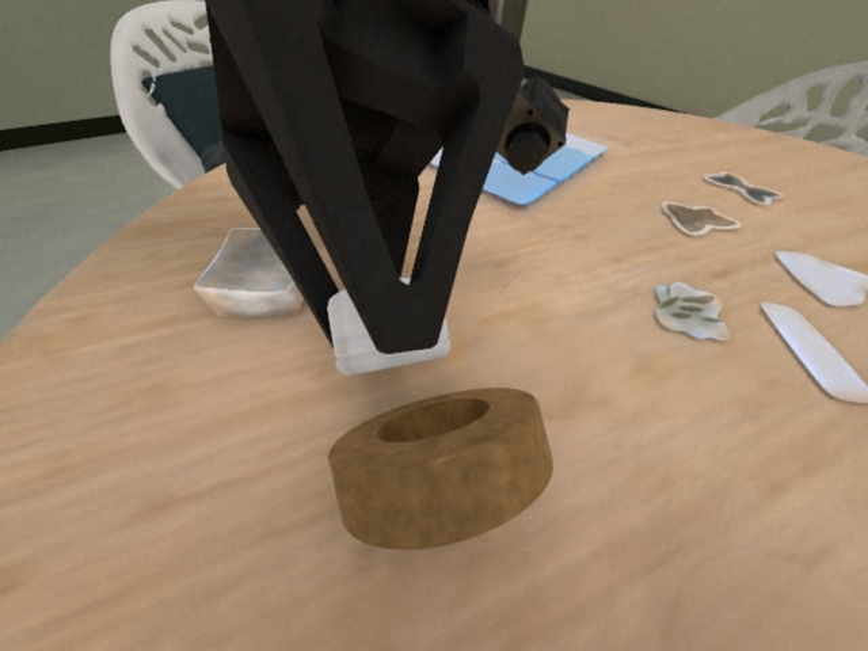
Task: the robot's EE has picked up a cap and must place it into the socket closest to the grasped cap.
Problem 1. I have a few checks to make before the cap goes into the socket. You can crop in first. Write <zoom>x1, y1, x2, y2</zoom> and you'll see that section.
<zoom>280, 260, 610, 590</zoom>
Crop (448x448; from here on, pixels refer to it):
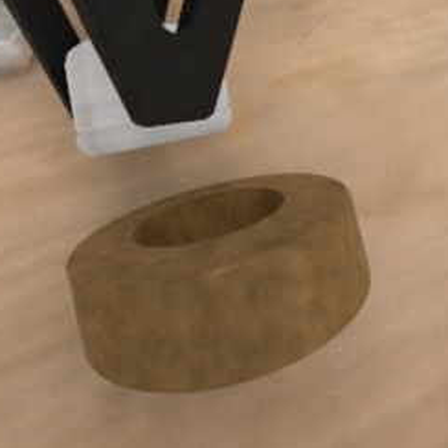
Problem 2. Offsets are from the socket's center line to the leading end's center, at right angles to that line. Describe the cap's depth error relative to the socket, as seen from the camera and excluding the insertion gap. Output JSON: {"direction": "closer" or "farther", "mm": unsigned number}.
{"direction": "closer", "mm": 4.3}
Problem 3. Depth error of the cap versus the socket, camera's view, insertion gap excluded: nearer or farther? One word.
nearer
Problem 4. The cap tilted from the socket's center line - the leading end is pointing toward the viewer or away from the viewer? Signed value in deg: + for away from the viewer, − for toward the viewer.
-2
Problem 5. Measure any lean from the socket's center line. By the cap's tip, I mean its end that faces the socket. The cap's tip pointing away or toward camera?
toward
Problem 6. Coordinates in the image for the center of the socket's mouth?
(208, 213)
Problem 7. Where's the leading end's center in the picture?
(159, 142)
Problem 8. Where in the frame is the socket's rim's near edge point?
(218, 237)
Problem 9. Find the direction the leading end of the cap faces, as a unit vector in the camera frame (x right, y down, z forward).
[0.18, 0.98, -0.09]
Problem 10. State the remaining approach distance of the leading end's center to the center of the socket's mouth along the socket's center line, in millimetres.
18.1 mm
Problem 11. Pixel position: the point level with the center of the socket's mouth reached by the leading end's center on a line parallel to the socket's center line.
(179, 226)
